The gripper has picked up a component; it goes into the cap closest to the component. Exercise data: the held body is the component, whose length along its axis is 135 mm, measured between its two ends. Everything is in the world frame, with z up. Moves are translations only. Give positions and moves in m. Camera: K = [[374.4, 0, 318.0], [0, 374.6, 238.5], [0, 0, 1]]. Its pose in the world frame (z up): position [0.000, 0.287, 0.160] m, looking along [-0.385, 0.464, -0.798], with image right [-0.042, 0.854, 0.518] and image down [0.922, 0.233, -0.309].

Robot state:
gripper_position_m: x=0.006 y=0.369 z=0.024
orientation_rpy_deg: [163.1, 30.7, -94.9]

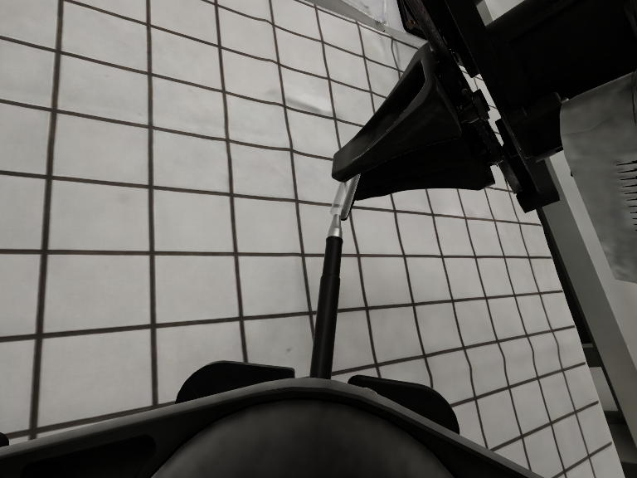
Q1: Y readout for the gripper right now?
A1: 0.369
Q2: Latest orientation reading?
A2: [163.1, 30.7, -94.9]
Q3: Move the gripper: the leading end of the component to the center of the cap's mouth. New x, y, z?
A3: x=0.003 y=0.372 z=0.021
